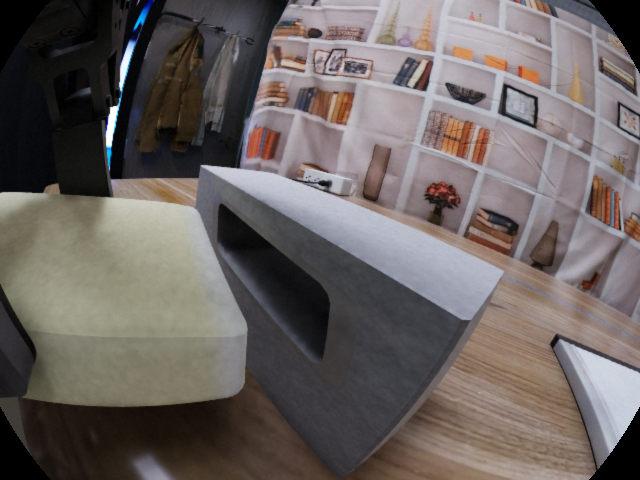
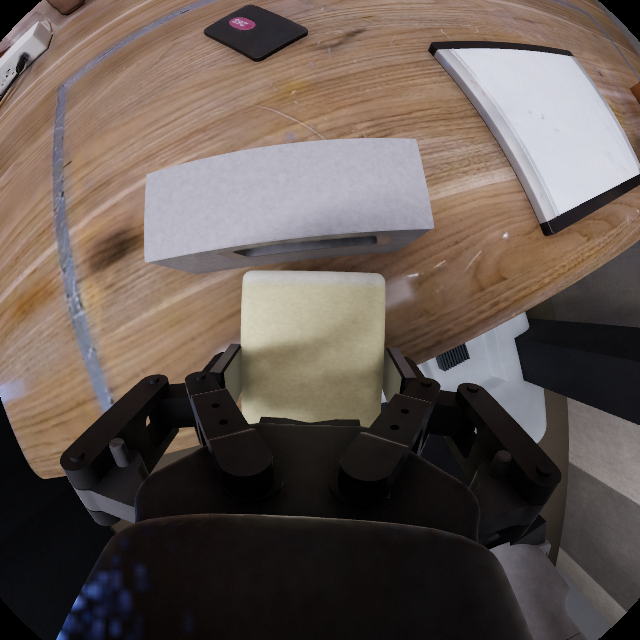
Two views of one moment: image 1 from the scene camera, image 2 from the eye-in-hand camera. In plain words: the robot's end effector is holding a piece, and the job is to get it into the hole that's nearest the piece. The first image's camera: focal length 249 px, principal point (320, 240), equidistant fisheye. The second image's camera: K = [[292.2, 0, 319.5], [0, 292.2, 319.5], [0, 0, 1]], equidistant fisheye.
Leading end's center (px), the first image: (212, 270)
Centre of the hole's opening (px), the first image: (252, 262)
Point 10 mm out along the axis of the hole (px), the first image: (223, 265)
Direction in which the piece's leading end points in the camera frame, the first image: [0.80, 0.08, 0.60]
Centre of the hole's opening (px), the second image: (308, 245)
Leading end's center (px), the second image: (316, 272)
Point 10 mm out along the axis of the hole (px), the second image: (310, 264)
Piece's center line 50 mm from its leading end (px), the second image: (314, 369)
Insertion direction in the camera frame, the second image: [-0.10, -0.99, -0.05]
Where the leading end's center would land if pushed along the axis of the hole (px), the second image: (314, 245)
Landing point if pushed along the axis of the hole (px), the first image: (256, 265)

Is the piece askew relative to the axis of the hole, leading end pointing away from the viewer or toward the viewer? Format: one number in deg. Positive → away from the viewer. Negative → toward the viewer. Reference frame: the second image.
4

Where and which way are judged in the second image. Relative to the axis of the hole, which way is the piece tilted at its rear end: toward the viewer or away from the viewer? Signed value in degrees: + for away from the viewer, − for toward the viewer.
-4

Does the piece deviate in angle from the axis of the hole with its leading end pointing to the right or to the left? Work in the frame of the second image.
Right

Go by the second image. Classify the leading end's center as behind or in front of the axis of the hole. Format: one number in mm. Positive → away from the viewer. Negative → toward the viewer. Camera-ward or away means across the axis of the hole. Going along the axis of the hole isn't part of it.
-0.5
